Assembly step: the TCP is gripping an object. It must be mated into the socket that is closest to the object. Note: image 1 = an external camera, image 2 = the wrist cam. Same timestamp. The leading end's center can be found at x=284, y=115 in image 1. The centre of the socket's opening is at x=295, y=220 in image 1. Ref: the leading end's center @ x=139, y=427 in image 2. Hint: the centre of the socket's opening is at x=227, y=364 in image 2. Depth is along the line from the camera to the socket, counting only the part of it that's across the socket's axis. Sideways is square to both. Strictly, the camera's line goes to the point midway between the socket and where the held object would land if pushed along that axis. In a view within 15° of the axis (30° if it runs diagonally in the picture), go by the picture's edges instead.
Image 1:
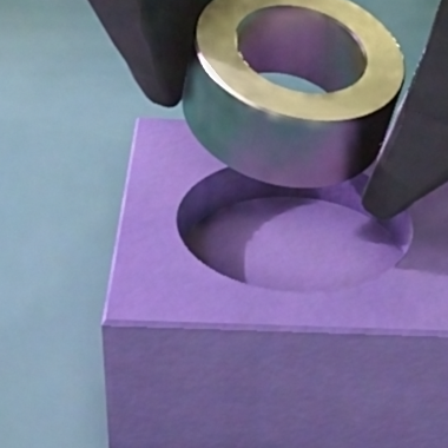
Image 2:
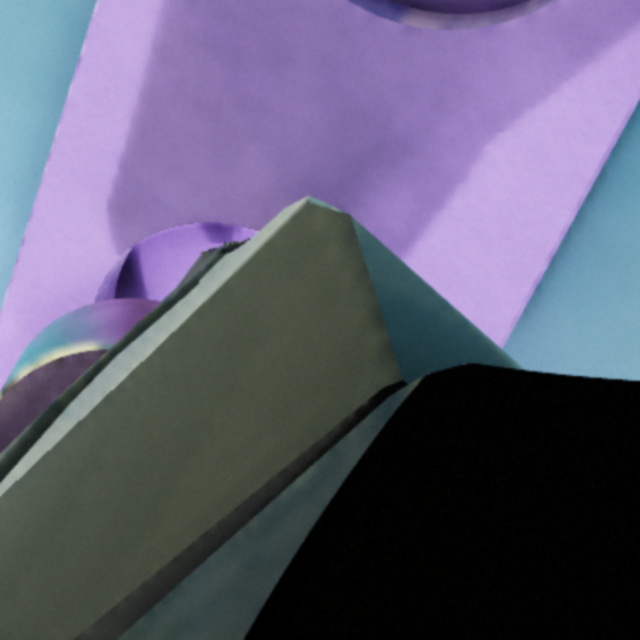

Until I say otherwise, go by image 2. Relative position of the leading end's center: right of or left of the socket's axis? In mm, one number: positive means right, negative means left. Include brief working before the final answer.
Leading end at x=139, y=427, socket at x=227, y=364
Gap along the axis ≈ 12.6 mm
Pushed straight in, it lands at x=187, y=361
Its miss has a component of 34.8 px left
Scale that way ≈ 10.27 px/mm
Offset = 34.8 / 10.27 = 3.4 mm
So: -3.4

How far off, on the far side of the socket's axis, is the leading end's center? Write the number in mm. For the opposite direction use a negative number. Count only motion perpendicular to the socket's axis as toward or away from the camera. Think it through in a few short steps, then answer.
Image 2: leading end at x=139, y=427, socket at x=227, y=364
Image 1: leading end at x=284, y=115, socket at x=295, y=220
Let g be the gap along the axis, d the offset away from image 2's camera, and s the offset to the right in image 2
s ≈ -3.4 mm
In image 2 it looks 9.1 mm out along the axis: 0.56 g + 0.83 d + 0.02 s = 9.1
In image 1 it looks 12.5 mm out along the axis: 0.83 g + 0.07 d - 0.56 s = 12.5
Solving: g = 12.5 mm, d = 2.6 mm
So: 2.6

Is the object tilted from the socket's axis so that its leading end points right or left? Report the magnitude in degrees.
left, 9°

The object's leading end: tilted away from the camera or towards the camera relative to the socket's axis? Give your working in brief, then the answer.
If it were straight, the object would be seen about 39° from end-on
It's seen about 29° from end-on
Its tail end leans 39 - 29 = 10° towards the camera, so its leading end points away from the camera
So: away
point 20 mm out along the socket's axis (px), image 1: x=303, y=76
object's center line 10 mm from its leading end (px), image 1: x=300, y=51
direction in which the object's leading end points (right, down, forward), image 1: [-0.22, 0.62, 0.76]
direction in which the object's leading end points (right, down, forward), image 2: [0.17, -0.24, 0.96]
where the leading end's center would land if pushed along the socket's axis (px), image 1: x=279, y=202
